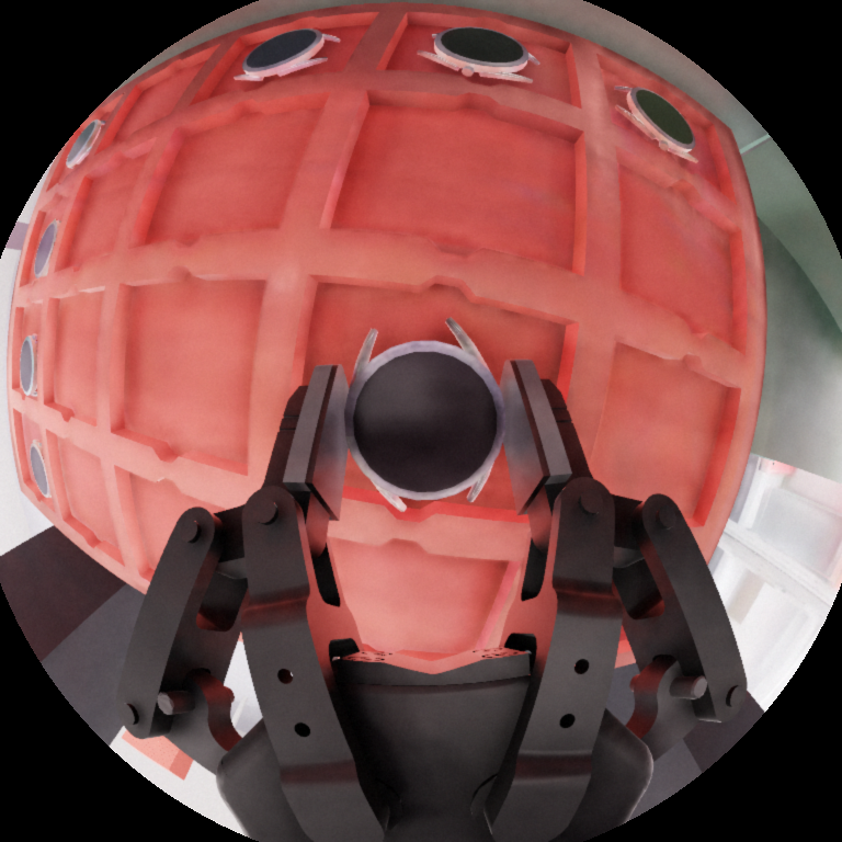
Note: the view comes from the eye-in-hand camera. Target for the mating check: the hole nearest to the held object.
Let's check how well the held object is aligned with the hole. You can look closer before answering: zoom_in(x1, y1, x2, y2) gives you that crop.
zoom_in(130, 160, 640, 670)
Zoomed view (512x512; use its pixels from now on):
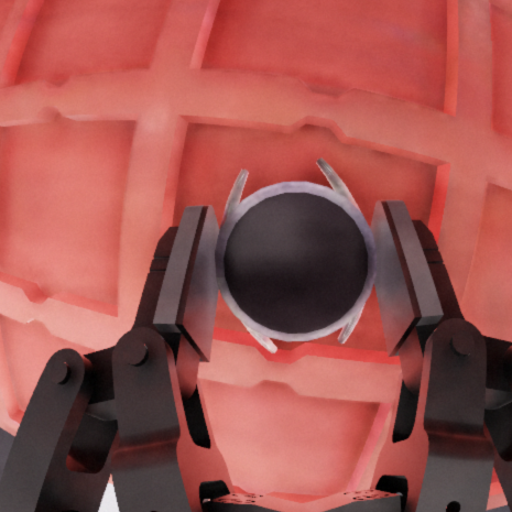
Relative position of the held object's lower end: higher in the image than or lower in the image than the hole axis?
Lower
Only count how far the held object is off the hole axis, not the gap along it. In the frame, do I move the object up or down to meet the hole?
up
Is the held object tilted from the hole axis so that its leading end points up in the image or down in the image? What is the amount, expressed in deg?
Up, 0.7°
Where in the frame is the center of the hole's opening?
(298, 245)
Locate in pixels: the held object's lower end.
(295, 259)
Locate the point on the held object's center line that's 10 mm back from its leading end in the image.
(296, 265)
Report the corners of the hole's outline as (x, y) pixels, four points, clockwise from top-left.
(180, 101), (453, 150), (402, 375), (153, 337)
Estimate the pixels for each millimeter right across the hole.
3.2
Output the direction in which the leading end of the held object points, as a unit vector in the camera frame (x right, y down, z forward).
[-0.01, -0.19, 0.98]
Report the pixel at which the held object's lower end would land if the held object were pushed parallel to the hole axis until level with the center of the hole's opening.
(295, 258)
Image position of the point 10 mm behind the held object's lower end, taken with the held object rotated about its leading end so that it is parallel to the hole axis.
(295, 265)
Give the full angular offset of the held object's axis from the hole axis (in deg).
1.0°
